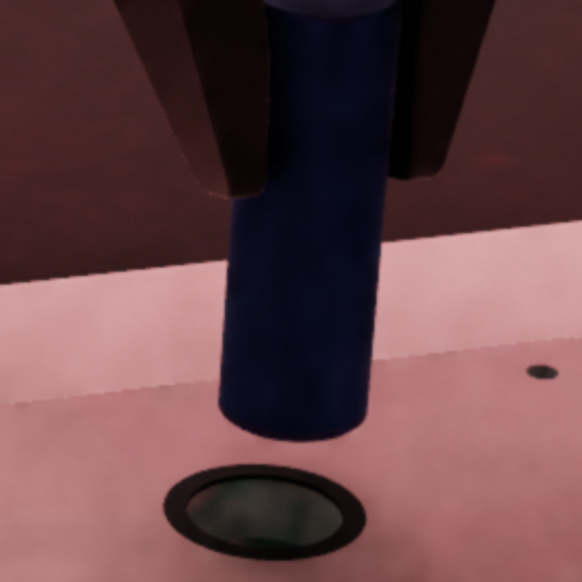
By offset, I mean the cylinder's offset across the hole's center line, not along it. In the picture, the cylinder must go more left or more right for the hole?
More left

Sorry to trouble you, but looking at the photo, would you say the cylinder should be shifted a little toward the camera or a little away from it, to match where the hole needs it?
toward

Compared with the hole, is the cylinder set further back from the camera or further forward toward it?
Further back
